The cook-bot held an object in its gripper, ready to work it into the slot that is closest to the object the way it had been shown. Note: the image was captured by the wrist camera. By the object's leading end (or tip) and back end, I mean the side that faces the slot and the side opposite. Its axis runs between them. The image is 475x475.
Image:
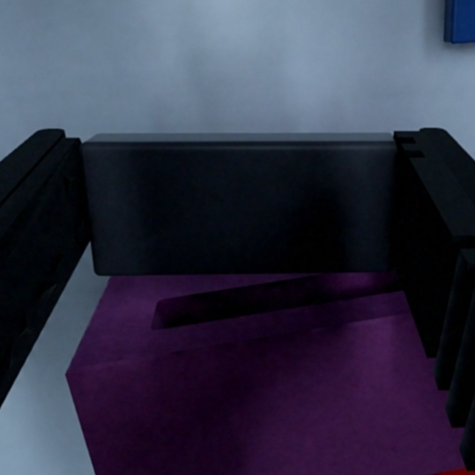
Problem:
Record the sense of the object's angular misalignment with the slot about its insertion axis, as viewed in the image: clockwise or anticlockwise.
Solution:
clockwise
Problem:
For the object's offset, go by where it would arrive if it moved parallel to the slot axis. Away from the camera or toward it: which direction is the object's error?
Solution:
Toward the camera.
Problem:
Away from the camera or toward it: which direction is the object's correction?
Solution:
Away from the camera.
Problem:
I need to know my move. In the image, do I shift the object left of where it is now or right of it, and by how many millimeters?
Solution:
Right of it, 7.0 mm
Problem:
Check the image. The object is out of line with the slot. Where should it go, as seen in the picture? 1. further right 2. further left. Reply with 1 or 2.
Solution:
1
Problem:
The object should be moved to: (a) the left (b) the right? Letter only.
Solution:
b
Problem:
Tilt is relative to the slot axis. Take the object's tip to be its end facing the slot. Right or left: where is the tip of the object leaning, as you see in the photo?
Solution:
left
